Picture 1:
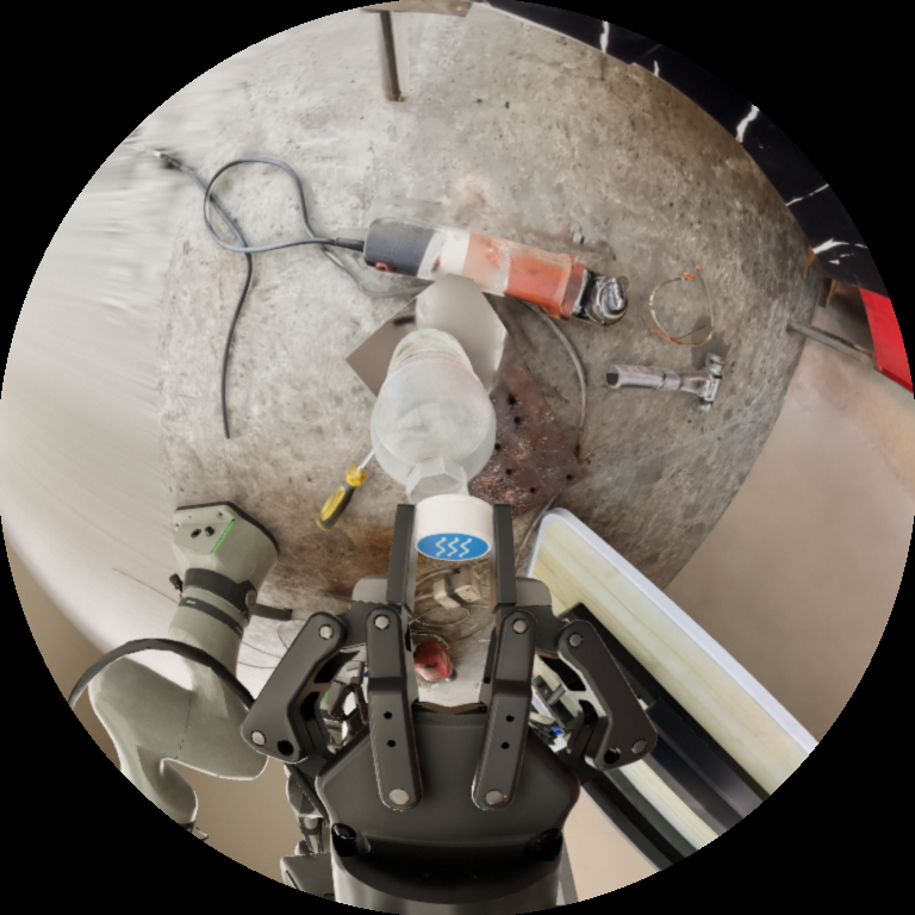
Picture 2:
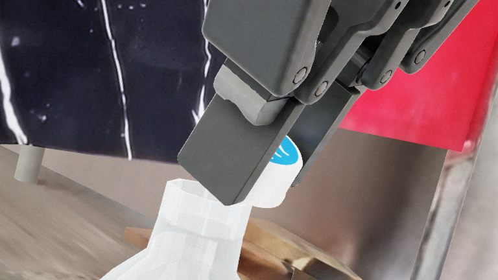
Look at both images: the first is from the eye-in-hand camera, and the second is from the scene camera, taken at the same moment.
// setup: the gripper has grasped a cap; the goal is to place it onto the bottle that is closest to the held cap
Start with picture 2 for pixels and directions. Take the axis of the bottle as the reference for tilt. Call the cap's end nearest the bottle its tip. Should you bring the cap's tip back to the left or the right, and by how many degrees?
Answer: The right, 14°

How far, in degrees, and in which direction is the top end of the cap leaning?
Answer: 14° to the right

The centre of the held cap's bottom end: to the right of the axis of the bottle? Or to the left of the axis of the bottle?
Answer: right

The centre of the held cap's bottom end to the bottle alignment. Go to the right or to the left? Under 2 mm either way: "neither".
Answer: left

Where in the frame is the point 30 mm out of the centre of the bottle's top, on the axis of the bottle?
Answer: (236, 95)

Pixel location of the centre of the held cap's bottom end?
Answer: (237, 174)

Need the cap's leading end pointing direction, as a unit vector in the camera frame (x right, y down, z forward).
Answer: [-0.48, 0.79, 0.39]

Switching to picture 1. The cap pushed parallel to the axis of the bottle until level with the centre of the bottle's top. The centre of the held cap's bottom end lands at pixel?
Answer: (452, 504)

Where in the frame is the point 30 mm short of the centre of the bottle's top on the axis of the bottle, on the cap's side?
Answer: (444, 552)

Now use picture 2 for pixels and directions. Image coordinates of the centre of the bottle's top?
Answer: (210, 192)

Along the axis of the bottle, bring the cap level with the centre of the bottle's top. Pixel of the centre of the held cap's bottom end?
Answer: (231, 195)

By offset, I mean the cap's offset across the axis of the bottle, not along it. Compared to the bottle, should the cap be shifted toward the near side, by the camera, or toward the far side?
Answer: Toward the near side, 3.1 mm.

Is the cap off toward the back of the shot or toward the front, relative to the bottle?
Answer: Toward the back

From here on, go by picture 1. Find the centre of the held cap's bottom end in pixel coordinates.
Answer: (454, 515)

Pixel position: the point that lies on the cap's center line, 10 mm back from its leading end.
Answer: (453, 538)

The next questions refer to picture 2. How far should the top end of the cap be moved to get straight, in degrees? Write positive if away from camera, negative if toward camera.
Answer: +16°

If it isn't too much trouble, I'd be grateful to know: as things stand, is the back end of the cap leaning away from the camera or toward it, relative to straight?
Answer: Toward

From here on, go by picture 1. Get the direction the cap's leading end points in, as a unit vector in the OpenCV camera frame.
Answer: [0.02, -0.78, 0.62]

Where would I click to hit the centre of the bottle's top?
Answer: (438, 496)

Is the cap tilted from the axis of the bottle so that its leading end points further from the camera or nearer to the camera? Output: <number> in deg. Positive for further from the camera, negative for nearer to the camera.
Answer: -19
